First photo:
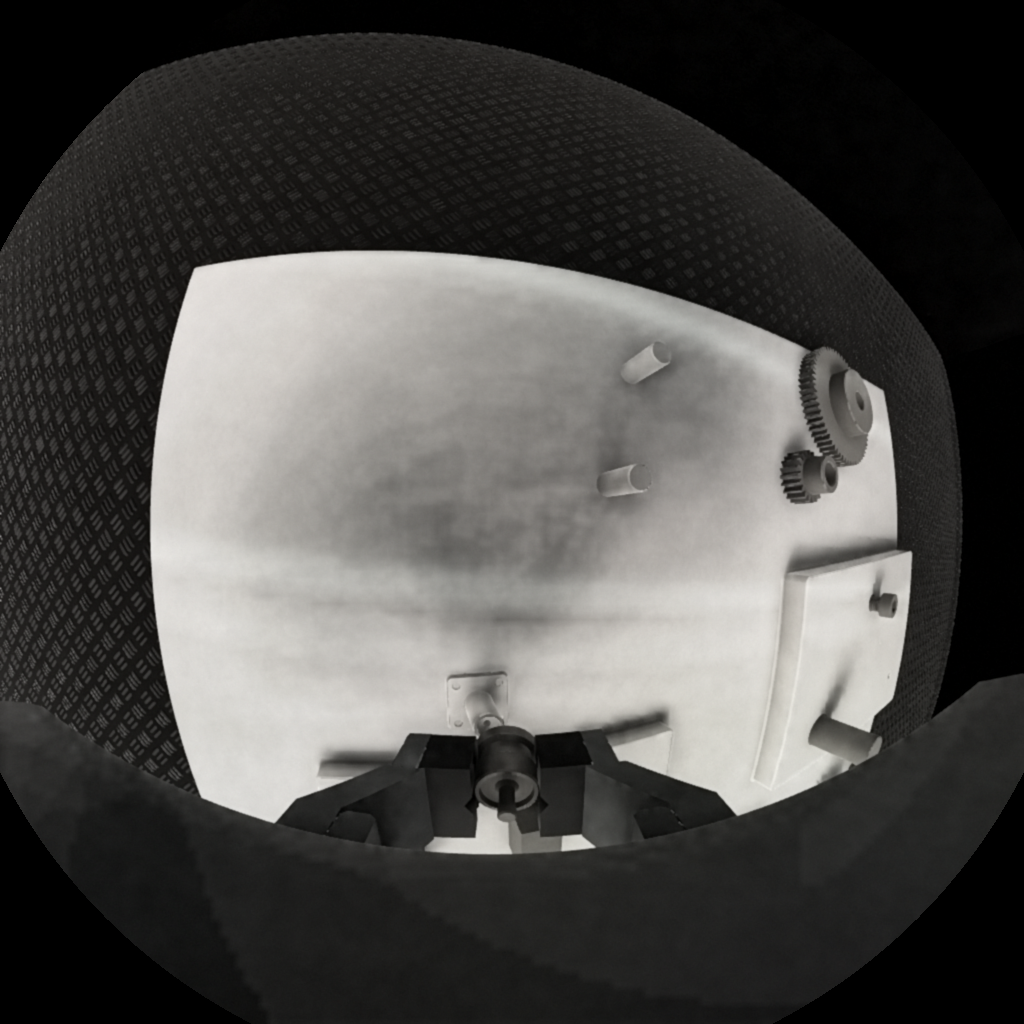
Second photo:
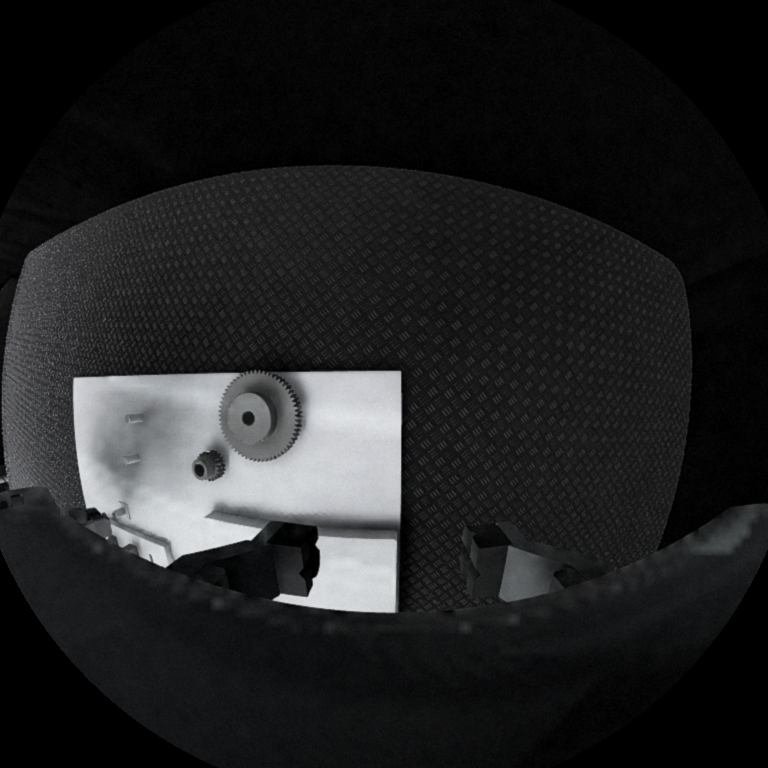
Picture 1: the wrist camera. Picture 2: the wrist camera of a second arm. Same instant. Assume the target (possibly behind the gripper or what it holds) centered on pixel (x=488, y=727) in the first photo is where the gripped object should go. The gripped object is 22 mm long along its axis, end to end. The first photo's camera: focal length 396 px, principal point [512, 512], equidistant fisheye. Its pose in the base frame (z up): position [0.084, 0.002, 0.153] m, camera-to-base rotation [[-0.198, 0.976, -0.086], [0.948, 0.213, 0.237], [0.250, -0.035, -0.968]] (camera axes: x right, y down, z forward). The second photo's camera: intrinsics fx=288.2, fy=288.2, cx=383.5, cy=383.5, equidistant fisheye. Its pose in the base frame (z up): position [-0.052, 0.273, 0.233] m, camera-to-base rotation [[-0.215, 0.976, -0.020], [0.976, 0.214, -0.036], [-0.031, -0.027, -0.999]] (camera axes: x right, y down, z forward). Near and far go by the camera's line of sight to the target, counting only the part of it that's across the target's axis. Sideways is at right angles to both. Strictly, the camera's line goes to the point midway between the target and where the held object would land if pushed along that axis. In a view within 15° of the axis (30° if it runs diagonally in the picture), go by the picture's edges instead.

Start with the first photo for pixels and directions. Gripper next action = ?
Swing the gripped object's tail end 15.3° right and 3.1° closer to the camera, pivoting on its leading end. Shift the gripped object 2 mm left and 1 mm closer to the camera. Then push it straight on.
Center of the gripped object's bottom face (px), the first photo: [506, 748]
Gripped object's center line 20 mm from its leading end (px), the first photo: [506, 809]
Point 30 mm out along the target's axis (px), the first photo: [520, 795]
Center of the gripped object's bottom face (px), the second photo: [107, 518]
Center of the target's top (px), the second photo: [113, 514]
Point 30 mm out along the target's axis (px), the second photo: [93, 523]
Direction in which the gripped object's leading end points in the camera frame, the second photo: [0.26, -0.11, 0.96]
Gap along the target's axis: 11 mm
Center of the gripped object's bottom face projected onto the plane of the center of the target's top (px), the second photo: [114, 515]
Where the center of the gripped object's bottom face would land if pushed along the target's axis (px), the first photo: [496, 726]
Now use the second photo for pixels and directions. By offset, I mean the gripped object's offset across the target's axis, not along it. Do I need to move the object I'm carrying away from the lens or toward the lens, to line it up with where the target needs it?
I need to move it away from the lens.
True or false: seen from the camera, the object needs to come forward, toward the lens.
False
